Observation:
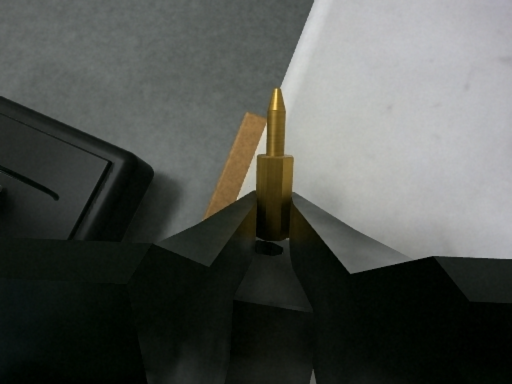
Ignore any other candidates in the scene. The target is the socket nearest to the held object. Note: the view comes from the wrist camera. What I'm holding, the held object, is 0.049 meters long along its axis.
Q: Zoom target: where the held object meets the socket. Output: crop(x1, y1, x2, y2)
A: crop(210, 90, 410, 290)
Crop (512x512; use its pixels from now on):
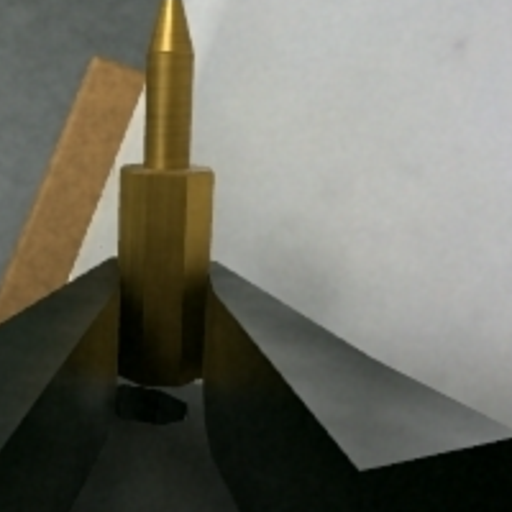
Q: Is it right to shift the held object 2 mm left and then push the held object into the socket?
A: No. Tilt the held object's rear end 7.5° right and 2.9° to the far side, pivoting on its leading end. Then make that move, and push it straight in.
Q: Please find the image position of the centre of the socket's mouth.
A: (142, 403)
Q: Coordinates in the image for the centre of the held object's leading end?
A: (159, 371)
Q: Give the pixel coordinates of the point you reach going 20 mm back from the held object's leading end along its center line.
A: (164, 228)
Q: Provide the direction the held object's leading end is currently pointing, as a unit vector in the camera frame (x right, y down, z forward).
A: [-0.02, 0.97, 0.23]
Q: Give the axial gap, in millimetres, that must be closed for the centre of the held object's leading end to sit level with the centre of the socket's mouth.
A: 5 mm
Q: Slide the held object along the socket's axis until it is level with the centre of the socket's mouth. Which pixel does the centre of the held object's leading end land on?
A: (153, 406)
